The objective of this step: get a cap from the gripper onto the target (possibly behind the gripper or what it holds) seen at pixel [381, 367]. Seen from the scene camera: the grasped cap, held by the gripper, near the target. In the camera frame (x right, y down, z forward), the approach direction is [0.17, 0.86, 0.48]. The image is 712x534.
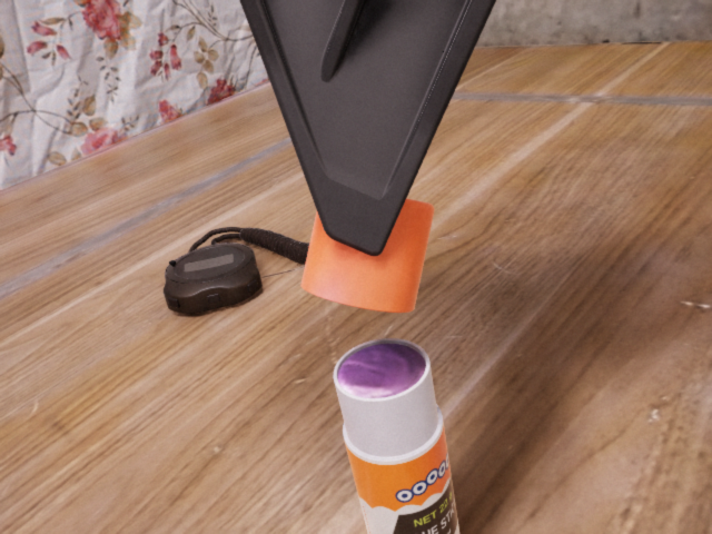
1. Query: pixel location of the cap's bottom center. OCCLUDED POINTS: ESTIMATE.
(357, 296)
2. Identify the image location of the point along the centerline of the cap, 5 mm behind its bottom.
(361, 276)
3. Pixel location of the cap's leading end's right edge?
(413, 308)
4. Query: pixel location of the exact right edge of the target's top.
(429, 357)
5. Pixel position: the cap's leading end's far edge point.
(348, 285)
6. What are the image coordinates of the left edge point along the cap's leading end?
(300, 285)
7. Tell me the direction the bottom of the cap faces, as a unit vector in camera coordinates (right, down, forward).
[-0.20, 0.97, 0.12]
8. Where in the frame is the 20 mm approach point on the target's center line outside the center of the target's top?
(367, 300)
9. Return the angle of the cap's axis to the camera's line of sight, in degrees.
80.2
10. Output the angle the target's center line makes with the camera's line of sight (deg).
52.0
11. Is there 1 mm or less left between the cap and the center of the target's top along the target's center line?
no
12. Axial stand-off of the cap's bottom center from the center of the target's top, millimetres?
21.5 mm
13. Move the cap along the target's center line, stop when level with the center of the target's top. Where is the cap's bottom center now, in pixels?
(372, 368)
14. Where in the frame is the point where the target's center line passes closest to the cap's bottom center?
(366, 295)
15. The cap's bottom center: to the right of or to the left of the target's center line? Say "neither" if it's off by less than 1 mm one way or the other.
left
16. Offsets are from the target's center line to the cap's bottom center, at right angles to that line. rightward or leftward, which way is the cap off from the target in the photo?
leftward
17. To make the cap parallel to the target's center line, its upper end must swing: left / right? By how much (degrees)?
23.0° left
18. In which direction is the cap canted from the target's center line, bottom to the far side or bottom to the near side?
near side
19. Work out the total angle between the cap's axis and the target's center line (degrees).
30.7
